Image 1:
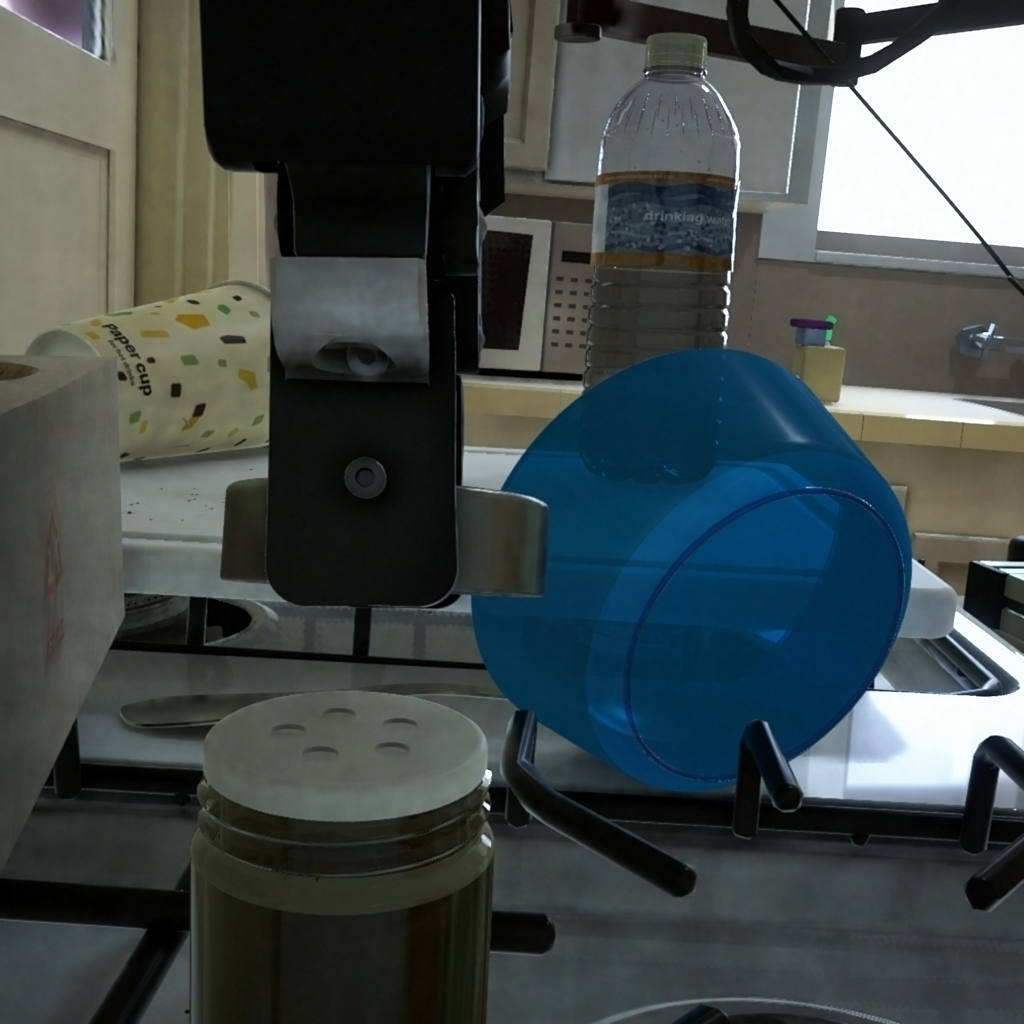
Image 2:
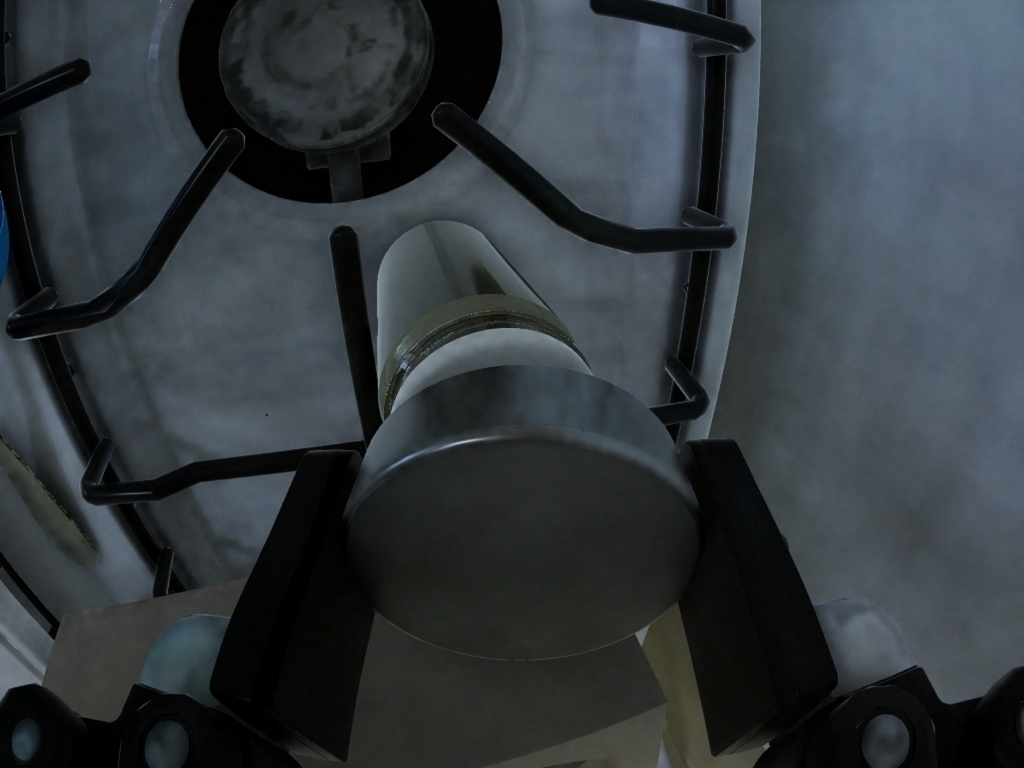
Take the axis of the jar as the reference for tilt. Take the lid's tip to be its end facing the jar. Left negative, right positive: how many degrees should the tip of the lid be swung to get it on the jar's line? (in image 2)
-14°

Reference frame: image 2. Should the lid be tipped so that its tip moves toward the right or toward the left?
Its tip should move toward the left.

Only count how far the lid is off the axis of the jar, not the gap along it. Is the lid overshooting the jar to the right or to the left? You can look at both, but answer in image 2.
left

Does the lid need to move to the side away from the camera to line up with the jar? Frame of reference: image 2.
Yes
